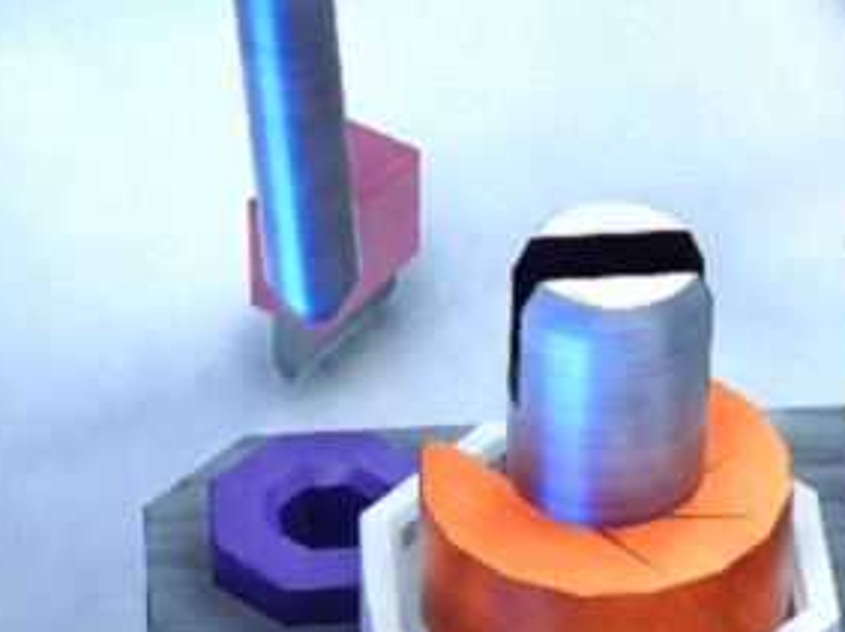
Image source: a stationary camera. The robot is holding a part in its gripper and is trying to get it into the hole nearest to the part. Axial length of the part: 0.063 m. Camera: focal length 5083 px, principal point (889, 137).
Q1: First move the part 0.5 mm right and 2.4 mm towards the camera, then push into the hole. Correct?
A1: Not yet. That move goes the wrong way. Swing the part's upper end 4° right, pivoting on its leading end. Move the part 0.5 mm right and 2.4 mm away from the camera. Then guide it straight in.
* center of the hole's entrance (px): (329, 506)
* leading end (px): (317, 307)
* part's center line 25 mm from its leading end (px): (287, 33)
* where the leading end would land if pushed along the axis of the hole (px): (322, 527)
